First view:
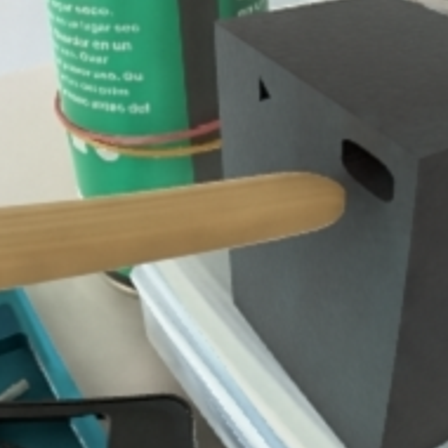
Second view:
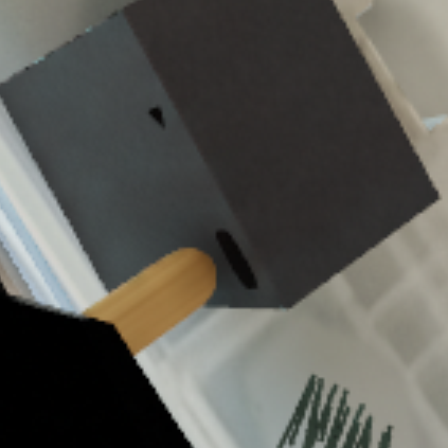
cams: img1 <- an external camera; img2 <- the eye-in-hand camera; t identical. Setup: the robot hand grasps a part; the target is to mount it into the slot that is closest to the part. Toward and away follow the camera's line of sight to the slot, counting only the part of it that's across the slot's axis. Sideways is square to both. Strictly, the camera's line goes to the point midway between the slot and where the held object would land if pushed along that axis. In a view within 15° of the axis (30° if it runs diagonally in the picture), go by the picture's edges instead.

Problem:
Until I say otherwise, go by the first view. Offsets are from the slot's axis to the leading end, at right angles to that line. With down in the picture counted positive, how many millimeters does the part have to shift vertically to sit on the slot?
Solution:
-2 mm
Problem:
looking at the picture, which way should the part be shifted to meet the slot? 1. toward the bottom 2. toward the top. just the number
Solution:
2
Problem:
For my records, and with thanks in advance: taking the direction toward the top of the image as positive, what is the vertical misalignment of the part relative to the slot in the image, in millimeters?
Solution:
-2 mm
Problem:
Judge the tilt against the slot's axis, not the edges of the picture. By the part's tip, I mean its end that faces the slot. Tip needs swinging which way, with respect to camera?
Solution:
Toward the camera.
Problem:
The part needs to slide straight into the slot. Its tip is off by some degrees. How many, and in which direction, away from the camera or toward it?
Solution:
3.8 degrees, away from the camera.
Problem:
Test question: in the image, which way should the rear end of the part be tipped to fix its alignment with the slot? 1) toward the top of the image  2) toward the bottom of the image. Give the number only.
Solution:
2
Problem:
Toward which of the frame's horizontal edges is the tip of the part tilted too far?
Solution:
Toward the bottom edge
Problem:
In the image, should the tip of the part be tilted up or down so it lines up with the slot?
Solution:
up
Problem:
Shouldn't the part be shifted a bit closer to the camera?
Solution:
Yes
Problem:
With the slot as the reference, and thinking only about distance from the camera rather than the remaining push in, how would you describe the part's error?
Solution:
Further from the camera than the target
